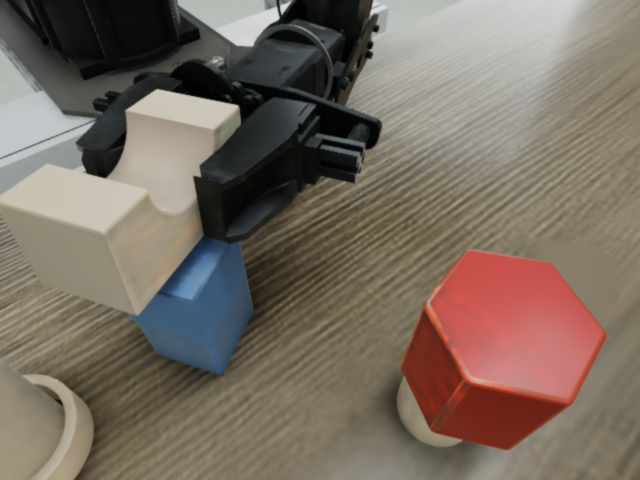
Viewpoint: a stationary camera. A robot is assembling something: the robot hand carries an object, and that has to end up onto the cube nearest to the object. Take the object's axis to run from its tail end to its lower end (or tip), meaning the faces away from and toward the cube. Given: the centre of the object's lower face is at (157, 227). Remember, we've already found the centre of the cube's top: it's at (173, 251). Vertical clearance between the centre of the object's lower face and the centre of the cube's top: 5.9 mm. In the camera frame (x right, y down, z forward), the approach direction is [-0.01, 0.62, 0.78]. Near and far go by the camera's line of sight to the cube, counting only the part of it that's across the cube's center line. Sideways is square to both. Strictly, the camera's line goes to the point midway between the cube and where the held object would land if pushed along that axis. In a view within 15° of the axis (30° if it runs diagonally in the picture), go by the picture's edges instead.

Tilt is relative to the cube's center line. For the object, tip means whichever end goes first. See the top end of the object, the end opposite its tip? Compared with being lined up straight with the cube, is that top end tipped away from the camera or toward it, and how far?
Away from the camera, 7 degrees.

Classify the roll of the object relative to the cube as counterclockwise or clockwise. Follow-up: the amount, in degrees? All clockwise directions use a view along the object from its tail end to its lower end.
1° clockwise

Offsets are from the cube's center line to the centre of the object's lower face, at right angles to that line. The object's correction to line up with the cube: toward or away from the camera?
Toward

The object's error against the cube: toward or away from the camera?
Away
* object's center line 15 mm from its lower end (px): (146, 187)
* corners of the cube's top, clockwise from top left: (156, 205), (238, 227), (193, 305), (101, 277)
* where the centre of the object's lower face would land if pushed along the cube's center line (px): (163, 240)
